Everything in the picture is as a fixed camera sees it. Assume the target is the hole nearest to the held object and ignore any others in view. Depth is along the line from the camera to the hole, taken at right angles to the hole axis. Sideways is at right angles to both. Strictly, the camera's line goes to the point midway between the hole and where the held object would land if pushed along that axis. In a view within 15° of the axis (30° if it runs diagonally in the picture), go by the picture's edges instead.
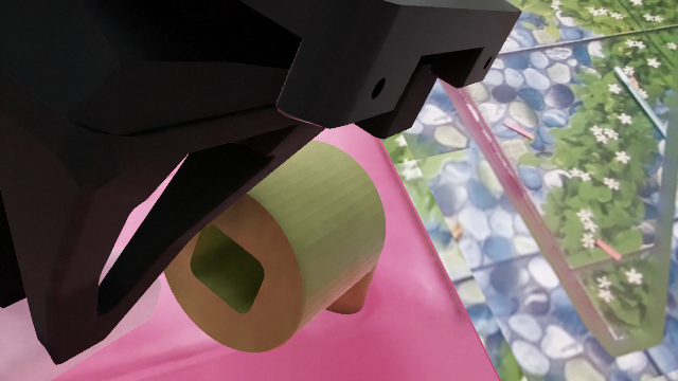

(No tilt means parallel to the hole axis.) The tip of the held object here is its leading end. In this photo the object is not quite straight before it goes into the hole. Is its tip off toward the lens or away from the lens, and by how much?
Away from the lens, 2°

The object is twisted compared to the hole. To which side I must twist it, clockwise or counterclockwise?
Clockwise

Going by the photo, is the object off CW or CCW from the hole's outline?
It's off 2° CCW.

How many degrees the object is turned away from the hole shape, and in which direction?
2° counterclockwise

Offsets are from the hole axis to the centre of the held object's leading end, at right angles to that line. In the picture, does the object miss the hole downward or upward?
It misses upward in the picture.

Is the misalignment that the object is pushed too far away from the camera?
Yes

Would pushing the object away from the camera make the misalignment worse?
Yes
